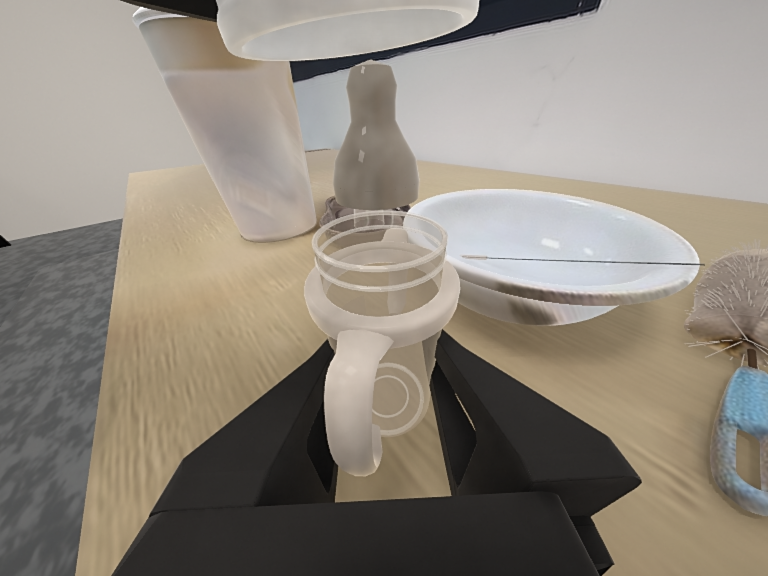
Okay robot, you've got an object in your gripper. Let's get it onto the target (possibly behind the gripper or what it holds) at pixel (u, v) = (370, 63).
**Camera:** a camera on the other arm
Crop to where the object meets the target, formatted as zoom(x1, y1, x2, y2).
zoom(170, 0, 540, 370)
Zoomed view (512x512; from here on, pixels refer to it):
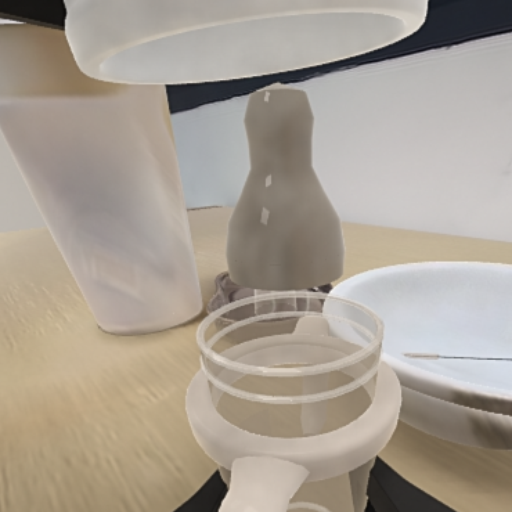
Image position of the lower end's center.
(253, 58)
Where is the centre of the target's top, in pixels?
(277, 88)
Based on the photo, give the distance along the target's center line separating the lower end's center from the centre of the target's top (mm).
3.7 mm
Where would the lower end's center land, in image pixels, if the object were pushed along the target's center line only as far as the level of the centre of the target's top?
(255, 90)
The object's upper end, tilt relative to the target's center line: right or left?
left
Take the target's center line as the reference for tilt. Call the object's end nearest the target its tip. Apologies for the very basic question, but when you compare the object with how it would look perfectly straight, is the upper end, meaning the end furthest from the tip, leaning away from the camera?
No
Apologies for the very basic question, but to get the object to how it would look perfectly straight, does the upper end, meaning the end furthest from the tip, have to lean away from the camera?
Yes
